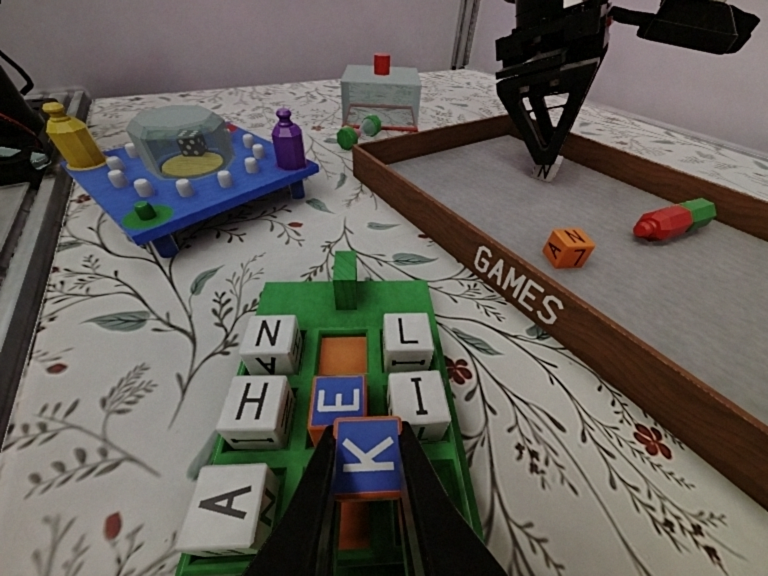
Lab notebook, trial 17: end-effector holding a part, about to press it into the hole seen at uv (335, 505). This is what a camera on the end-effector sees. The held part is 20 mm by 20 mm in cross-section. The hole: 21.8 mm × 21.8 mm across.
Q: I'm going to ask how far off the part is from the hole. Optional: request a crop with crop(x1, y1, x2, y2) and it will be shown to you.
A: crop(250, 286, 540, 576)
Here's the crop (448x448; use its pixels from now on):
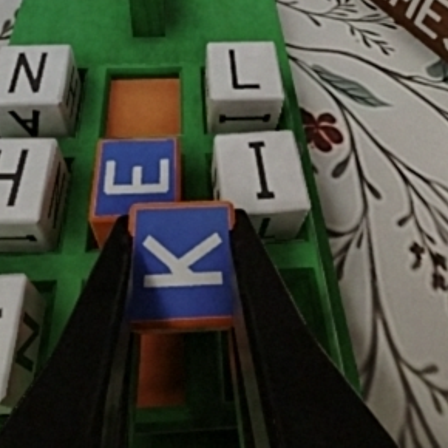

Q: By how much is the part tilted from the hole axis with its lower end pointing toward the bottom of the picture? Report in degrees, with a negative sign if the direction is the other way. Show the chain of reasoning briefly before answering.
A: Lower end at x=182, y=275
20 mm back along its center line: x=182, y=259
If it were straight, that would be at x=182, y=243
The difference has a component of 15.4 px toward the bottom of the picture
At about 6.0 px/mm, that's 15.4 / 6.0 = 2.6 mm
Its tail end leans asin(2.6 / 20) = 7° that way, so its lower end points toward the top of the picture
So: -7

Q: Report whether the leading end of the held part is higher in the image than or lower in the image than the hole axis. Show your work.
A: Lower end at x=182, y=275, hole at x=132, y=339
Gap along the axis ≈ 8.7 mm
Pushed straight in, it lands at x=182, y=286
Its miss has a component of 53.7 px toward the top of the picture
Scale that way ≈ 5.39 px/mm
Offset = 53.7 / 5.39 = 10.0 mm
So: higher

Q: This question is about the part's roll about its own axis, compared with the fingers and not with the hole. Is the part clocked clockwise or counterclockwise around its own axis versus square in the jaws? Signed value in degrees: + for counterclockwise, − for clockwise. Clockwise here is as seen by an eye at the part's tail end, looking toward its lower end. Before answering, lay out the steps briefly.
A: Across its lower end, its midline runs from x=135, y=277 to x=229, y=273
Square in the fingers, that would run from x=135, y=278 to x=229, y=272
So it's rolled about 0°
So: 0

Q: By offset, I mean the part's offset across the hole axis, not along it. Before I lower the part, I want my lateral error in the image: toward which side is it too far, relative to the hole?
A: The right.

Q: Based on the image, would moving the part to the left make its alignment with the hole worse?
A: No

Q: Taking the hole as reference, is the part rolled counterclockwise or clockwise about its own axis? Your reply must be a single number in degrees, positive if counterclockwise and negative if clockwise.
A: 0
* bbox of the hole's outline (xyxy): [67, 274, 190, 417]
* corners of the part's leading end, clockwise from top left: x=137, y=226, x=226, y=222, x=233, y=330, x=133, y=335
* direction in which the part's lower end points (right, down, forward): [-0.04, 0.60, 0.80]
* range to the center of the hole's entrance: 12.3 cm
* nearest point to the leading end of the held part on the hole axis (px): x=129, y=331
